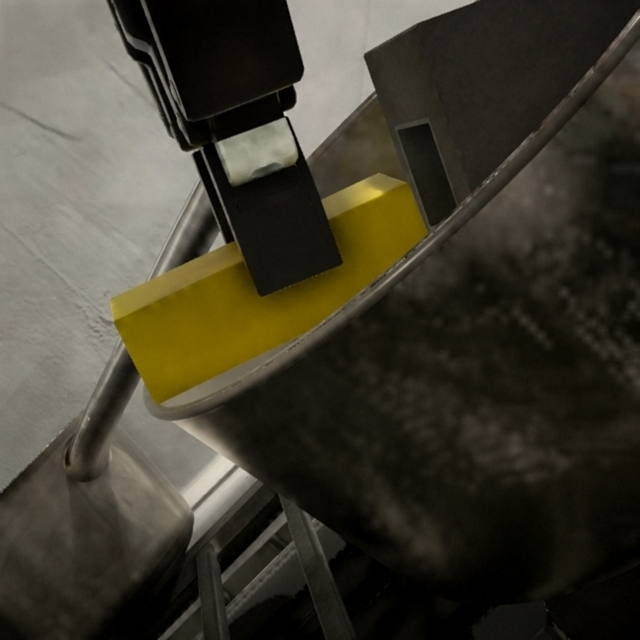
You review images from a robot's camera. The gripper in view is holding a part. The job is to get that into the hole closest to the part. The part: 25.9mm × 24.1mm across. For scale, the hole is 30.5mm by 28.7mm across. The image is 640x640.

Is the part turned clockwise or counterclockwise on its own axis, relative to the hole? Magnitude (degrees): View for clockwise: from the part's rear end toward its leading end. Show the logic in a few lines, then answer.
Across its leading end, its midline runs from (393, 176) to (425, 259)
Matched to the hole, that would run from (391, 176) to (427, 259)
So it's rolled about 7° clockwise
=> Clockwise, 7°
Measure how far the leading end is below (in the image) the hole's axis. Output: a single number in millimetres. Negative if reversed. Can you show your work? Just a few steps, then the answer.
Leading end at (409, 218), hole at (429, 178)
Gap along the axis ≈ 9.3 mm
Pushed straight in, it lands at (441, 206)
Its miss has a component of 30.4 px down in the image
Scale that way ≈ 3.77 px/mm
Offset = 30.4 / 3.77 = 8.1 mm
=> 8.1
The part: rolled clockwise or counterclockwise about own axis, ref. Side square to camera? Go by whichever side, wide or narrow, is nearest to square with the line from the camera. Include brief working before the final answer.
Across its leading end, its midline runs from (393, 176) to (425, 259)
Square to the camera, that would run from (390, 177) to (429, 259)
So it's rolled about 15° clockwise
=> Clockwise
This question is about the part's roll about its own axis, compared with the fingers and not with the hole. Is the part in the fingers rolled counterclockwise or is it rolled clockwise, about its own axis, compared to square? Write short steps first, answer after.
Across its leading end, its midline runs from (393, 176) to (425, 259)
Square in the fingers, that would run from (391, 176) to (427, 259)
So it's rolled about 7° clockwise
=> Clockwise
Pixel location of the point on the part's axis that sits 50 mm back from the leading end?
(238, 299)
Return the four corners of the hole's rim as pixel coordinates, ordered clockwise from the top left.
(396, 130), (428, 122), (465, 230), (430, 226)
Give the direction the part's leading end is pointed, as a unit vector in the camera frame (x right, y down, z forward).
[0.89, -0.43, 0.11]
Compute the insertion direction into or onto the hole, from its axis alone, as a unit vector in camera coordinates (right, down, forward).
[0.92, -0.37, 0.13]
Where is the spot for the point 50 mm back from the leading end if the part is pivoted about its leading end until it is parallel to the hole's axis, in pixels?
(233, 287)
